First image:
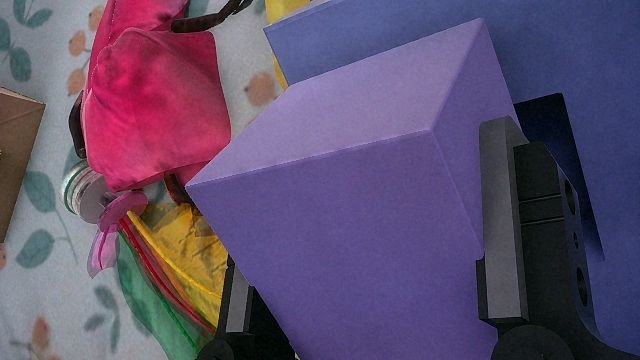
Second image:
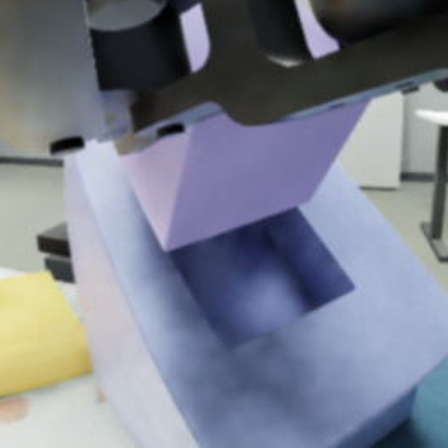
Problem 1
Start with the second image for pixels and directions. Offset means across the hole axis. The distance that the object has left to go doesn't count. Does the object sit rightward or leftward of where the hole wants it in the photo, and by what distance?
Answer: Leftward, 24.9 mm

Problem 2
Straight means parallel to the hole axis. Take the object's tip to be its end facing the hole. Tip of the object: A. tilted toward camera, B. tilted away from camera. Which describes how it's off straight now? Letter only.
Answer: B

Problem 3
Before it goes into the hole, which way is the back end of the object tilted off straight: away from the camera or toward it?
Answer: The back end is tilted 6° toward the camera.

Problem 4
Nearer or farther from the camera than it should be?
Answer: farther

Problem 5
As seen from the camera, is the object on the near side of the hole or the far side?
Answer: far

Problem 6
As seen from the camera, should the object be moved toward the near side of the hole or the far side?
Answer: near
